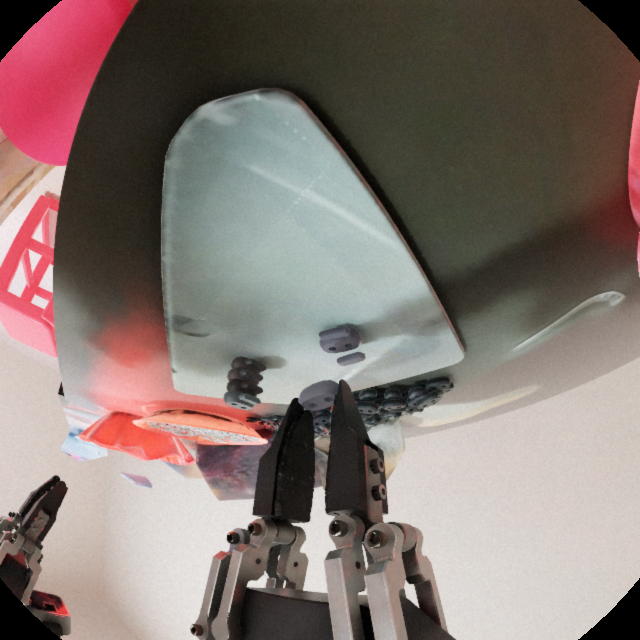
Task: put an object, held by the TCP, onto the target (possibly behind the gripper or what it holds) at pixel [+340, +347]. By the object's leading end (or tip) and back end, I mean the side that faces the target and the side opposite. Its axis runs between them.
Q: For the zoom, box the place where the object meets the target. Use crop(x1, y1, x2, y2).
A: crop(260, 290, 390, 420)
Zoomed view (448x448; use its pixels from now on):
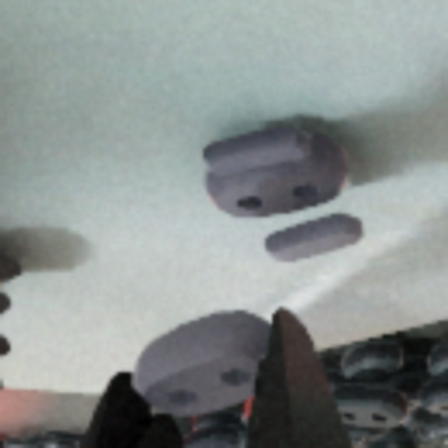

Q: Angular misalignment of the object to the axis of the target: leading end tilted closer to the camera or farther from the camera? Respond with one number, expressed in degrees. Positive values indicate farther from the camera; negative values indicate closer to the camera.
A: 14
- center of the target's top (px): [277, 197]
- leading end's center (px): [208, 343]
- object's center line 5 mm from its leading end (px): [208, 374]
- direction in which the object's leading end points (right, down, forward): [0.00, -0.69, 0.72]

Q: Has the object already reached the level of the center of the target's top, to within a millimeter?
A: no
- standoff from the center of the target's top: 23 mm
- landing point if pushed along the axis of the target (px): [206, 194]
